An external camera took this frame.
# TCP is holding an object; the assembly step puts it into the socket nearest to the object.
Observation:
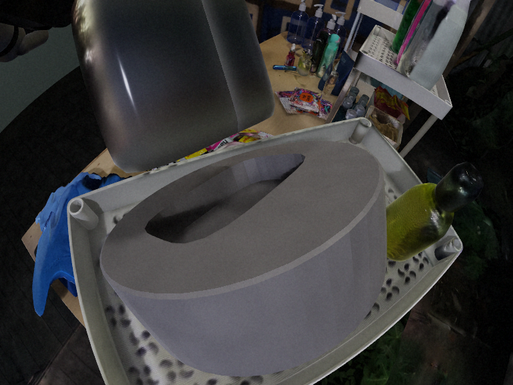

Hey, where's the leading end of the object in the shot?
[203, 140]
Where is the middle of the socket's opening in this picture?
[229, 187]
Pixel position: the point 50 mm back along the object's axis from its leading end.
[163, 14]
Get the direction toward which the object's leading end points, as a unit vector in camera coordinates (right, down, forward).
[0.28, 0.89, 0.37]
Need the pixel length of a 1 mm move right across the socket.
2.8
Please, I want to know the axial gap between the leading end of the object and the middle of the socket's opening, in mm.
18 mm
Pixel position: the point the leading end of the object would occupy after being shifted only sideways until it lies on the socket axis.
[212, 138]
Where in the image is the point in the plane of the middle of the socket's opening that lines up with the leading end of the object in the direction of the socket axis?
[220, 186]
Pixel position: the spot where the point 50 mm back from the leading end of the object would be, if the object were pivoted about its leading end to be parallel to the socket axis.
[162, 15]
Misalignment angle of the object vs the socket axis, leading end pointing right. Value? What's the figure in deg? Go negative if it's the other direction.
-1
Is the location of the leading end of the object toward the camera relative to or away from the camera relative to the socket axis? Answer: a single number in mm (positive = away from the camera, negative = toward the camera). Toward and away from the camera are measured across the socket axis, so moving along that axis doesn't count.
5
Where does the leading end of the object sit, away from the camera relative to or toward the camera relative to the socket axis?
Away
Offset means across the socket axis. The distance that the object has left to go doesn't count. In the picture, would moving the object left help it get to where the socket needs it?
No
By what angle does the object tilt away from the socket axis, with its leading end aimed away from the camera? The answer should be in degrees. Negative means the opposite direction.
0
